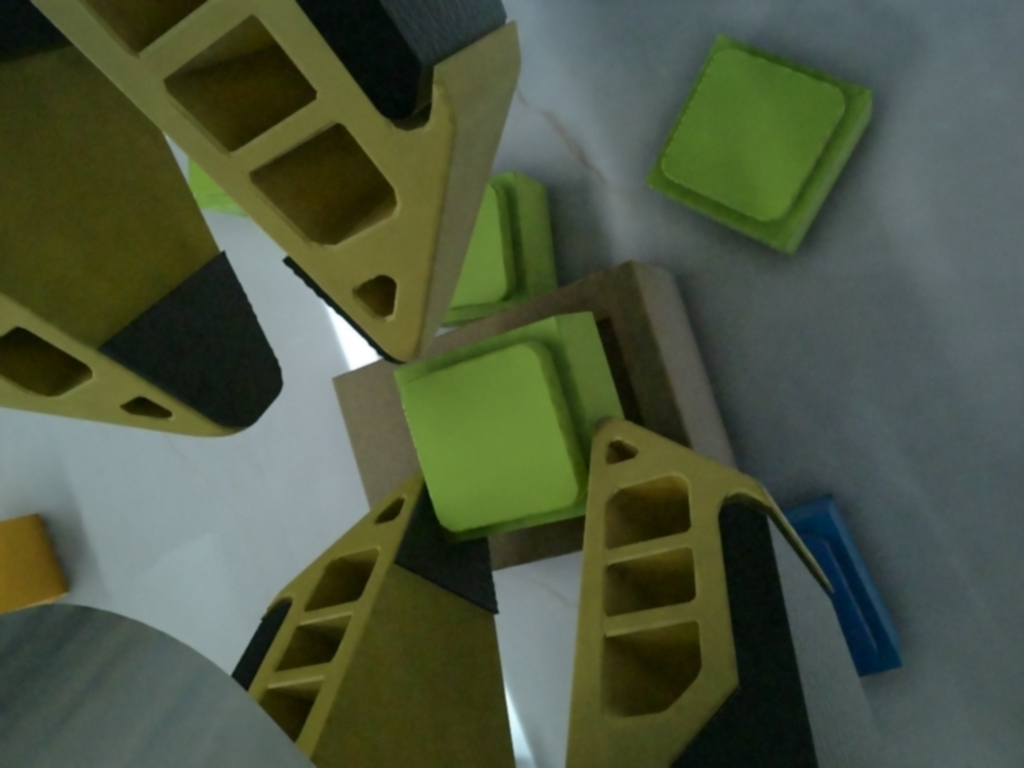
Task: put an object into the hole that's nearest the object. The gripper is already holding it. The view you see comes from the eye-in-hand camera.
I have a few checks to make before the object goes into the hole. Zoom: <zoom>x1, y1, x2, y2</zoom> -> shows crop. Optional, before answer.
<zoom>320, 220, 700, 600</zoom>
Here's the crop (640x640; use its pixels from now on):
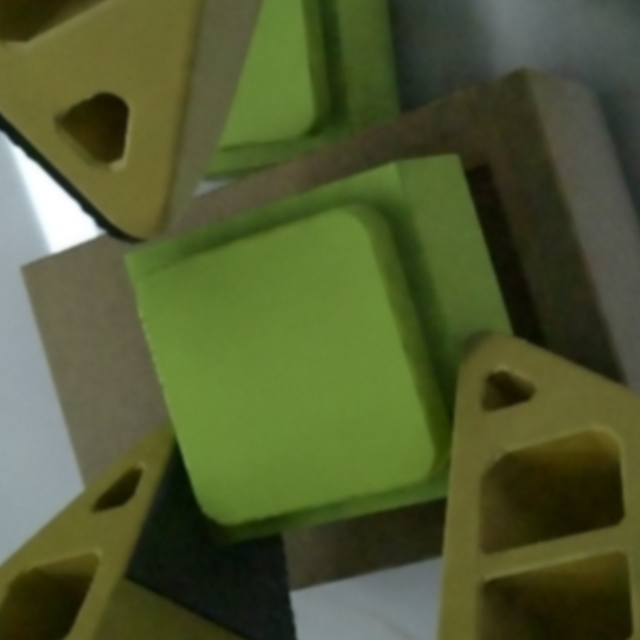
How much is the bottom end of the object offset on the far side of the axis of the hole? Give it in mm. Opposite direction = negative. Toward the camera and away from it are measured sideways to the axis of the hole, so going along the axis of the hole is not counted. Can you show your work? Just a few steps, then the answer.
Leading end at (370, 332), hole at (401, 324)
Gap along the axis ≈ 10.0 mm
Pushed straight in, it lands at (402, 323)
Its miss has a component of 1.1 px to the near side
Scale that way ≈ 7.79 px/mm
Offset = 1.1 / 7.79 = 0.1 mm
Final answer: -0.1
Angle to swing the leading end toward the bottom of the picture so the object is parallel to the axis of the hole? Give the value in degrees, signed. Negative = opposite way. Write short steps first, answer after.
Leading end at (370, 332)
20 mm back along its center line: (295, 366)
If it were straight, that would be at (290, 352)
The difference has a component of 14.1 px toward the bottom of the picture
At about 10.25 px/mm, that's 14.1 / 10.25 = 1.4 mm
Its back end leans asin(1.4 / 20) = 4° that way, so its leading end points toward the top of the picture
Final answer: 4
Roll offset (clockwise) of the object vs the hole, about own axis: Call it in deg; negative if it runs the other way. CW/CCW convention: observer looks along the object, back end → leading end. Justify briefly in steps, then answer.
Across its leading end, its midline runs from (328, 196) to (411, 467)
Matched to the hole, that would run from (324, 198) to (416, 466)
So it's rolled about 2° clockwise
Final answer: 2
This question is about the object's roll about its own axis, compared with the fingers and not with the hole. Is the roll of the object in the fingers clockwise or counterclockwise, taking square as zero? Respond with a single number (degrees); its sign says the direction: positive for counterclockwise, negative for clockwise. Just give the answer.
-1
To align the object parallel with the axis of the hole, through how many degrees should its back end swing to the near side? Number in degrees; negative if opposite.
0
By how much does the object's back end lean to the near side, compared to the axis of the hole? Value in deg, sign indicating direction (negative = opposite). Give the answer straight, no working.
0
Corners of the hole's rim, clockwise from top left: (248, 237), (483, 149), (571, 420), (324, 486)
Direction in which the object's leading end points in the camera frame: [0.40, -0.13, 0.91]
